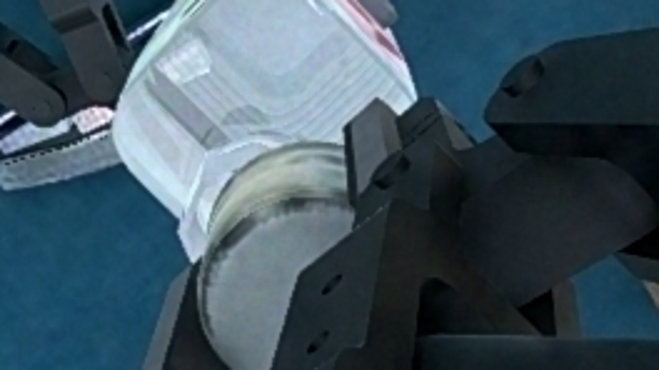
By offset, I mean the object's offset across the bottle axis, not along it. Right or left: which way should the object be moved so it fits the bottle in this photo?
left

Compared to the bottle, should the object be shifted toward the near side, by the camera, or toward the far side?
Toward the far side, 10.5 mm.

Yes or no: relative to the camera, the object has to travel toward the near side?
No
